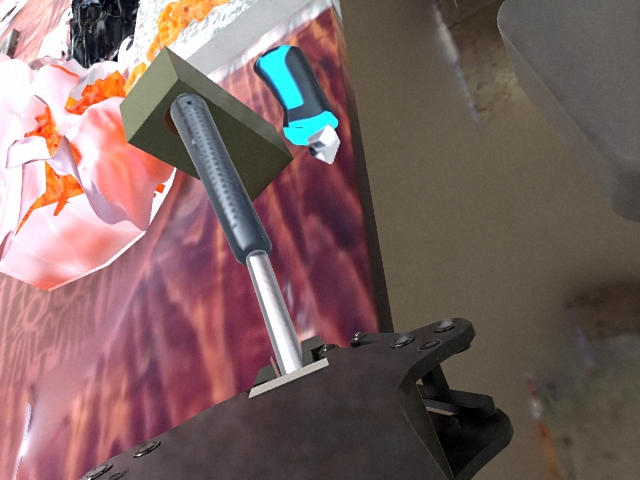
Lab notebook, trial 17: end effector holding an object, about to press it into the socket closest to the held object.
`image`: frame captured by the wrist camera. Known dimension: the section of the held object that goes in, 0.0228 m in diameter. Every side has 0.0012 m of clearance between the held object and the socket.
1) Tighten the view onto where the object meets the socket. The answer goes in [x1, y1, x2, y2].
[90, 20, 280, 210]
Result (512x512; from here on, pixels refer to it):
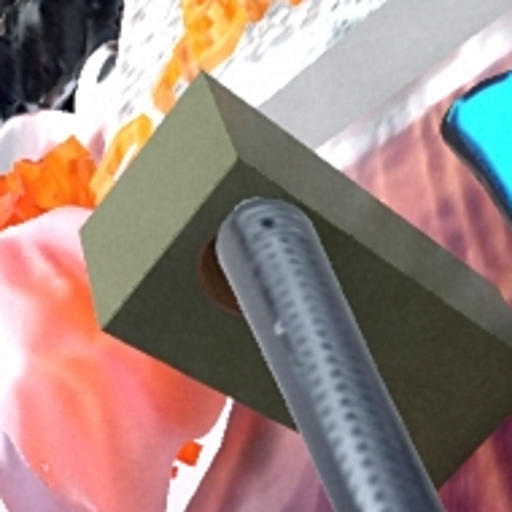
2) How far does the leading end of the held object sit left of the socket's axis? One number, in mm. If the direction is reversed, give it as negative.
-4.7
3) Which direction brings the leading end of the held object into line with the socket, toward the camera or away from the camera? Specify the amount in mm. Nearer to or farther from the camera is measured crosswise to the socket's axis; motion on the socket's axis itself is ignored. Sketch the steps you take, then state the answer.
Leading end at (258, 225), socket at (254, 268)
Gap along the axis ≈ 3.3 mm
Pushed straight in, it lands at (256, 218)
Its miss has a component of 47.3 px toward the camera
Scale that way ≈ 3.79 px/mm
Offset = 47.3 / 3.79 = 12.5 mm
Final answer: away, 12.5 mm
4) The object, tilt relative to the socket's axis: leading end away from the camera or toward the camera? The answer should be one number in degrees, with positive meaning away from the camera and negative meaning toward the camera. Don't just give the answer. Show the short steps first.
If it were straight, the object would be seen about 30° from end-on
It's seen about 29° from end-on
Its tail end leans 30 - 29 = 1° toward the camera, so its leading end points away from the camera
Final answer: 1
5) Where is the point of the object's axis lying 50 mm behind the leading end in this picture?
(304, 337)
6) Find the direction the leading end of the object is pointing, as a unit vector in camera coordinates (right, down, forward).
[-0.38, -0.67, 0.64]
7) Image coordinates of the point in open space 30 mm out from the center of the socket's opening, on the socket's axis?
(279, 335)
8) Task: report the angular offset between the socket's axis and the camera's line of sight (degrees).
31°
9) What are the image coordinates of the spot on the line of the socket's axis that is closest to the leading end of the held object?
(257, 275)
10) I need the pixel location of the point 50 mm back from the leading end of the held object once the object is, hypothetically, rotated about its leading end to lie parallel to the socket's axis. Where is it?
(305, 341)
